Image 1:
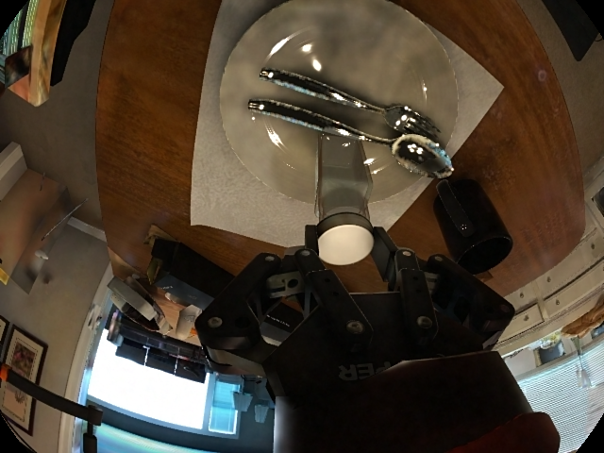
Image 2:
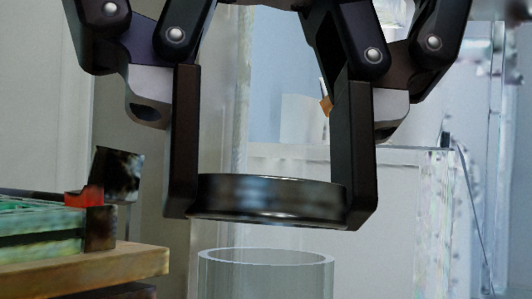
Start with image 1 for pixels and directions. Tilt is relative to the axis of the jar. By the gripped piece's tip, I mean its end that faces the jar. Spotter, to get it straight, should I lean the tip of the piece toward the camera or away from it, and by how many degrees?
Toward the camera, 5.2°

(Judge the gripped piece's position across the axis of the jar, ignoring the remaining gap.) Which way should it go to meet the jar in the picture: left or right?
Right

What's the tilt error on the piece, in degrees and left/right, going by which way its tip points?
4.8° left

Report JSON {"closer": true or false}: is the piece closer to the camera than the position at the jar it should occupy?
{"closer": false}

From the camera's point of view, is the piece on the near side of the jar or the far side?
The far side.

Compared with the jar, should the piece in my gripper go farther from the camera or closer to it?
It should go closer to the camera.
